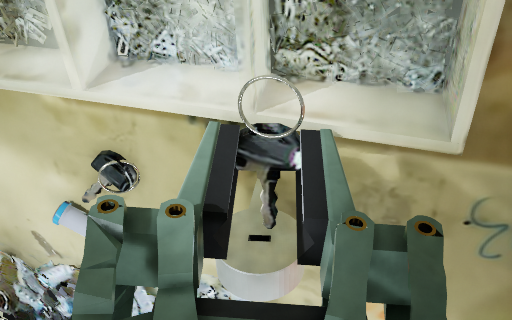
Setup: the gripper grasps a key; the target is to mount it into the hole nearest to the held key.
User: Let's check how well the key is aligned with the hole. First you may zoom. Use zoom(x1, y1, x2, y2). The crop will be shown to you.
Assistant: zoom(190, 170, 300, 280)
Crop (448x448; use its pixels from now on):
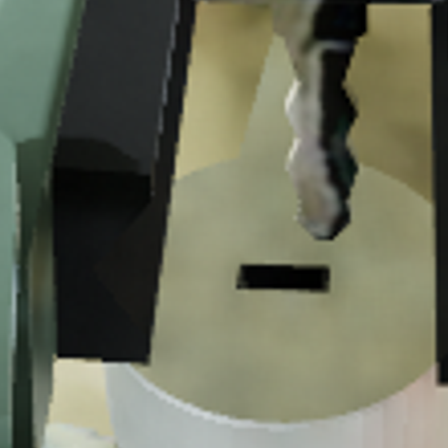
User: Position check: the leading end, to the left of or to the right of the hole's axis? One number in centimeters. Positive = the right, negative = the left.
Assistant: 0.47
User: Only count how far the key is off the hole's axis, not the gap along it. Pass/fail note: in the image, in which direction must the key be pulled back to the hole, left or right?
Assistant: Left
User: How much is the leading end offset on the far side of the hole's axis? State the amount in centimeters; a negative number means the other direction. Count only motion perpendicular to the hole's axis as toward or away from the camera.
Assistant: -0.25
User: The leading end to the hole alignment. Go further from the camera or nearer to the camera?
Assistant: Further
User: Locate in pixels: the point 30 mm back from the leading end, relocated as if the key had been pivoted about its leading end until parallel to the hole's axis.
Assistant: (322, 21)
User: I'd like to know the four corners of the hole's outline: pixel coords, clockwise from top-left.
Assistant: (245, 265), (324, 267), (322, 290), (242, 287)
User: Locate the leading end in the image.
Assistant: (324, 234)
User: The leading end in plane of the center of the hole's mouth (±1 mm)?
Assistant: No
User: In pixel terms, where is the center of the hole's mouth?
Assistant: (283, 277)
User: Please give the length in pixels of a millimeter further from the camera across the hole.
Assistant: 6.4
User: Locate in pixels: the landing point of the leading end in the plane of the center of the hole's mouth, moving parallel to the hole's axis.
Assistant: (325, 293)
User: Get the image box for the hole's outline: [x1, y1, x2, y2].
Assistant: [242, 265, 324, 290]
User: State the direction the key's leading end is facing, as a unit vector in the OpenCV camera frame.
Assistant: [0.03, 0.78, 0.62]
